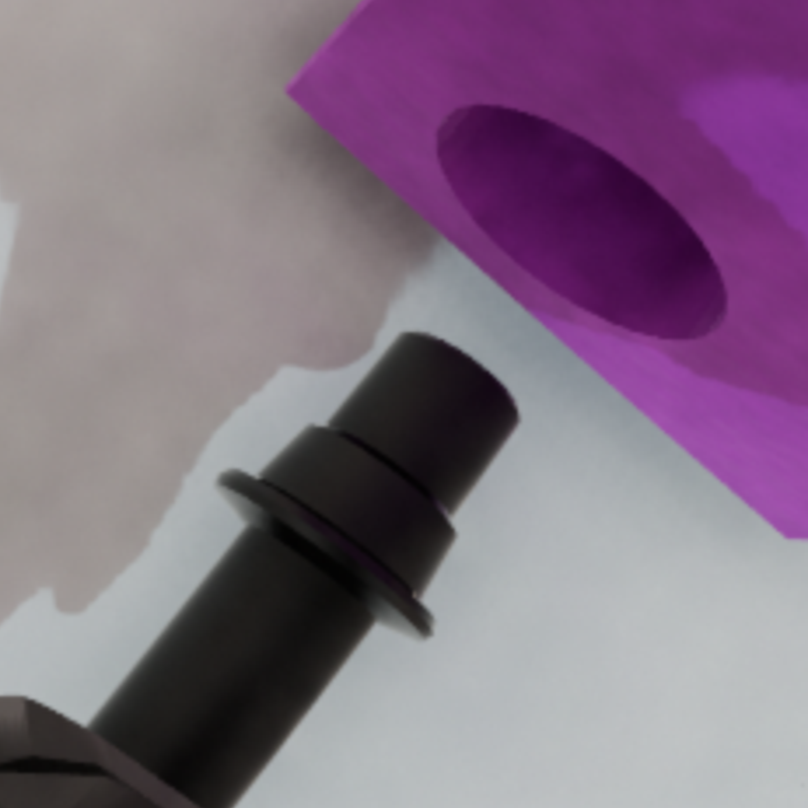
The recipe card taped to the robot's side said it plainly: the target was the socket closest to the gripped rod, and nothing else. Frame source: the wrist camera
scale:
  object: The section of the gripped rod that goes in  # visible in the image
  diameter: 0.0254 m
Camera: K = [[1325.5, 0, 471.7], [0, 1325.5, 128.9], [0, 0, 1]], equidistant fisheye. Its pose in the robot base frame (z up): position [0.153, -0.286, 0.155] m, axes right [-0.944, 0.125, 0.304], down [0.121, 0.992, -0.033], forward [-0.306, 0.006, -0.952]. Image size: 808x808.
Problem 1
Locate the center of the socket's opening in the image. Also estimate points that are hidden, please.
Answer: (576, 229)
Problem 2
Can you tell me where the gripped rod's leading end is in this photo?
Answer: (461, 375)
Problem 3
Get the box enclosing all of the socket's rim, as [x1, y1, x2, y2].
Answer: [436, 104, 726, 340]
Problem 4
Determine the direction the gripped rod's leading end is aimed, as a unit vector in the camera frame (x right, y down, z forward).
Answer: [0.57, -0.70, 0.42]
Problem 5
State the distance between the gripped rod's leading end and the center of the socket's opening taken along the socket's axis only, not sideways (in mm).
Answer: 12.5
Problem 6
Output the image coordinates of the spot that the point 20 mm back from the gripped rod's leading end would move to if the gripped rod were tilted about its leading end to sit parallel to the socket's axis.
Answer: (339, 534)
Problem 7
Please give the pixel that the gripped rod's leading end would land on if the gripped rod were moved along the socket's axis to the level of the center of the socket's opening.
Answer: (531, 281)
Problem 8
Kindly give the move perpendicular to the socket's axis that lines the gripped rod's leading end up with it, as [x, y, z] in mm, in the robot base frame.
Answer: [0.7, -6.1, 15.8]
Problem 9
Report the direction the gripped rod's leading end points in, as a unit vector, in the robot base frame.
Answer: [-0.75, -0.62, -0.21]
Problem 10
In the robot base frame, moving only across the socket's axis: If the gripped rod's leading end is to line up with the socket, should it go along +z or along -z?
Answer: +z
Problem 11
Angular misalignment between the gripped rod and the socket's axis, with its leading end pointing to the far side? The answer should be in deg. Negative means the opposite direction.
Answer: 0
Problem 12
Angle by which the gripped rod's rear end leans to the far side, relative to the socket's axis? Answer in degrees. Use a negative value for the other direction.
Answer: 0
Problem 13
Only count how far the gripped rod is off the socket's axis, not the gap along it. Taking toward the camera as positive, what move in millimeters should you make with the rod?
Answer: 17.0 mm
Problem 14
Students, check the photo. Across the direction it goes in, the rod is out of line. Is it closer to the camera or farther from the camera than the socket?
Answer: Farther
